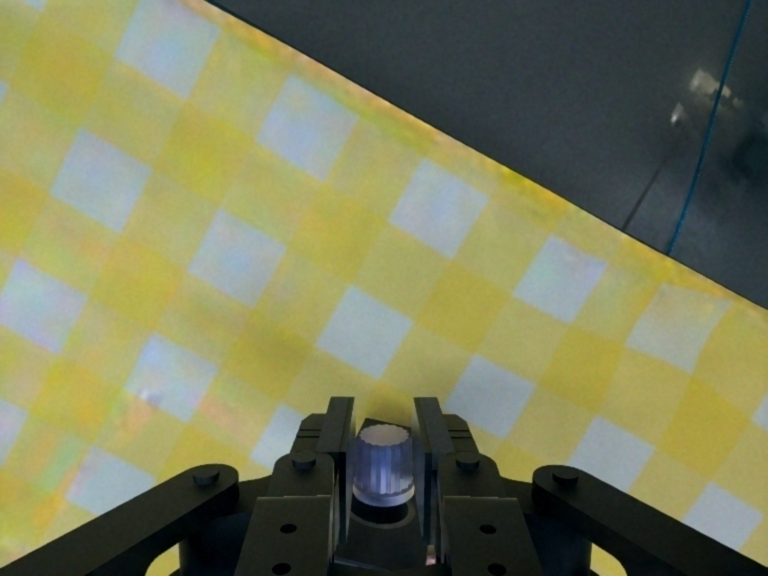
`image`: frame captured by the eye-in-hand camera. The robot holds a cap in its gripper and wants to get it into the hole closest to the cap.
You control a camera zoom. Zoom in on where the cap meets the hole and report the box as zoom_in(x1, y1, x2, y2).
zoom_in(300, 426, 450, 576)
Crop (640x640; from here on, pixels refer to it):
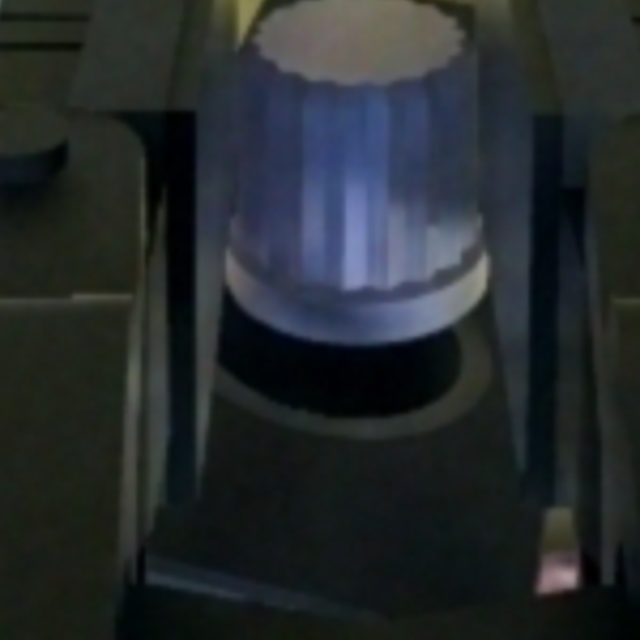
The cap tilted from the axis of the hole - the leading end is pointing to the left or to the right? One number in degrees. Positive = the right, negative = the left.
9
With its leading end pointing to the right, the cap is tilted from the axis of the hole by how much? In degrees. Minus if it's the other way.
9
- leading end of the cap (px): (356, 270)
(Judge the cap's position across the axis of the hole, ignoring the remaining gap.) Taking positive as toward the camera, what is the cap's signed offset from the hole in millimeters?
+2.8 mm
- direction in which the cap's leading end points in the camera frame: [-0.01, 0.98, 0.18]
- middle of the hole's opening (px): (331, 336)
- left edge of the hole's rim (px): (200, 309)
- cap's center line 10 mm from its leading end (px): (358, 128)
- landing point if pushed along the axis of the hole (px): (340, 362)
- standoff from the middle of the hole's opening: 6.7 mm
